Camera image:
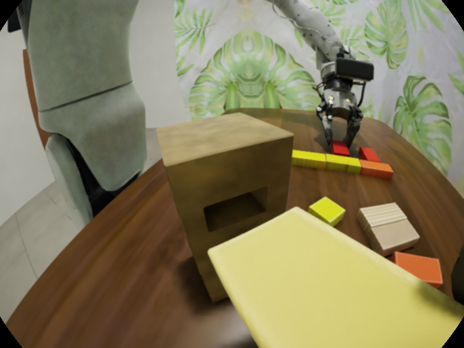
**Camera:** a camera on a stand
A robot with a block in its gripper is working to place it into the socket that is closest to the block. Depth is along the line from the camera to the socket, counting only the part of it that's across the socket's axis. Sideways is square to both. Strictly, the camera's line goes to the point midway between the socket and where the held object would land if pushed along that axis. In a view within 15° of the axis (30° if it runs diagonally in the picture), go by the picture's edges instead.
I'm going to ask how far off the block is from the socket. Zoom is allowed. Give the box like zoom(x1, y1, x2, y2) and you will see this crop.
zoom(80, 68, 360, 348)
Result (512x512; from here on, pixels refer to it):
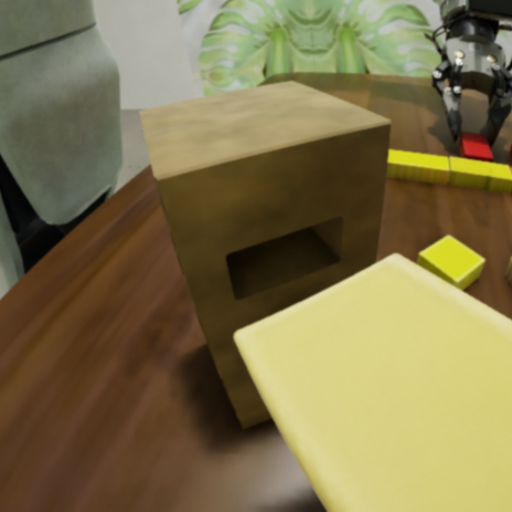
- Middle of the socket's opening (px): [289, 258]
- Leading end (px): [327, 322]
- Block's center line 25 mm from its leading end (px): [431, 428]
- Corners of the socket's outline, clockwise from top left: [225, 254], [343, 214], [340, 261], [235, 301]
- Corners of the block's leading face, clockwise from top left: [229, 330], [395, 249], [399, 312], [257, 389]
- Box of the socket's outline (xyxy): [225, 214, 343, 301]
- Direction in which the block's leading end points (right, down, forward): [-0.38, -0.24, 0.89]
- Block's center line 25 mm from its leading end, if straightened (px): [423, 445]
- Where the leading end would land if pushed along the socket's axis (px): [261, 232]
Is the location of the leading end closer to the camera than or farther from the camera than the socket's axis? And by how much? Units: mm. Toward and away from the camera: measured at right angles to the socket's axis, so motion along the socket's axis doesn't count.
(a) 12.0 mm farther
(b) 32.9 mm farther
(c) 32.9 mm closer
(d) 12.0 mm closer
d
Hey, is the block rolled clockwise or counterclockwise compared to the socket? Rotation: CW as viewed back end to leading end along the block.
Counterclockwise
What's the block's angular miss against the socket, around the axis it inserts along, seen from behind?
5 degrees counterclockwise
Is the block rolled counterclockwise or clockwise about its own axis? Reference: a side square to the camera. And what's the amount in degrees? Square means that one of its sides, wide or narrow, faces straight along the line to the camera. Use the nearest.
Clockwise, 21 degrees
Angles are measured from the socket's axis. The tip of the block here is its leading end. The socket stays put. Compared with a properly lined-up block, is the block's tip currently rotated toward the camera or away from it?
The tip is rotated 12° away from the camera.
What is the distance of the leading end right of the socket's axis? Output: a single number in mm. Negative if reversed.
-1.5
